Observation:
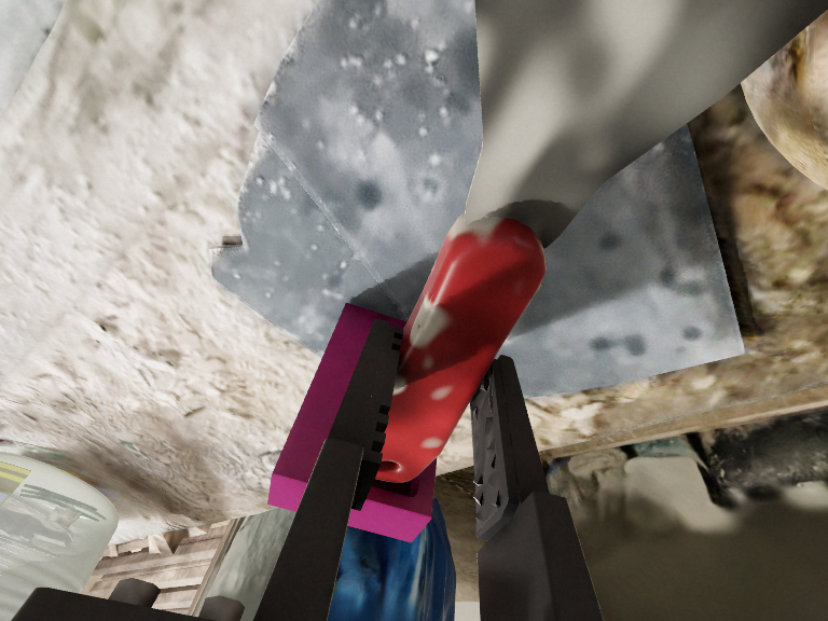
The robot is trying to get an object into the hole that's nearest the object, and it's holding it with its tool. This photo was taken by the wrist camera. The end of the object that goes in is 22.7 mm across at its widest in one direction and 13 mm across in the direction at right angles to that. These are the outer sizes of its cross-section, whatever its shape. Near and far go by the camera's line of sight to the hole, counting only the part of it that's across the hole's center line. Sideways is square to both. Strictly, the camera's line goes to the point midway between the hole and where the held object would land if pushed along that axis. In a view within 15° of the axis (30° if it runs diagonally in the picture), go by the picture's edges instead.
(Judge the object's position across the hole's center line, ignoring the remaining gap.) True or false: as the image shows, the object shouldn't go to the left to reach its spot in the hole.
True

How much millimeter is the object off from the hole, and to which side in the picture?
2.6 mm to the left

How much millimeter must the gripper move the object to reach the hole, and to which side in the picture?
2.6 mm to the right

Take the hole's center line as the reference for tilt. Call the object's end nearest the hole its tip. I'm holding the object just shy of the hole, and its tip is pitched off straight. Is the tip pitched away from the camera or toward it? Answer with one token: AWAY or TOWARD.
AWAY

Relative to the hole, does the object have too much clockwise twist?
No.
